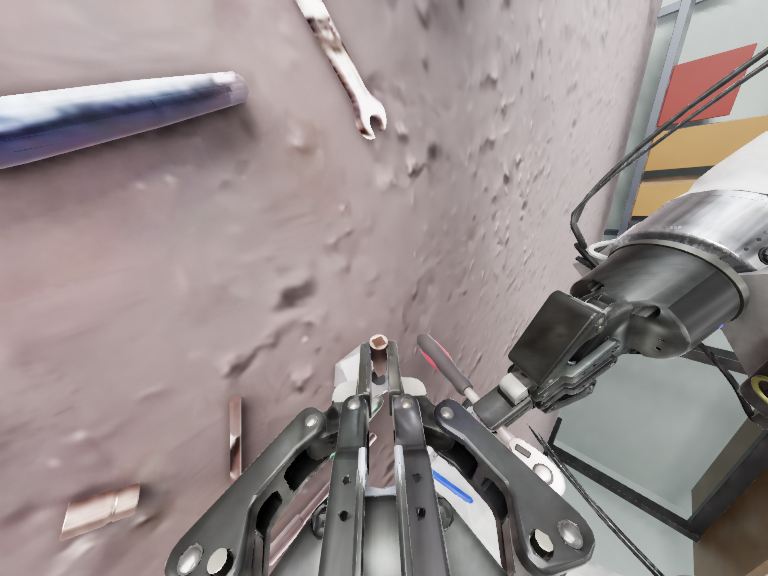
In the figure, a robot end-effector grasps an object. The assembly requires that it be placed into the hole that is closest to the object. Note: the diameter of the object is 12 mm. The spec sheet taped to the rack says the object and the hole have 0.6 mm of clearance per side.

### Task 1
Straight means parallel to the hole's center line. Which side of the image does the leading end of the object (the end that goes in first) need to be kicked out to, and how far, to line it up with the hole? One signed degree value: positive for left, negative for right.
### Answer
6°

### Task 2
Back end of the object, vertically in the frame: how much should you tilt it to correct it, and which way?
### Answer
22°, down
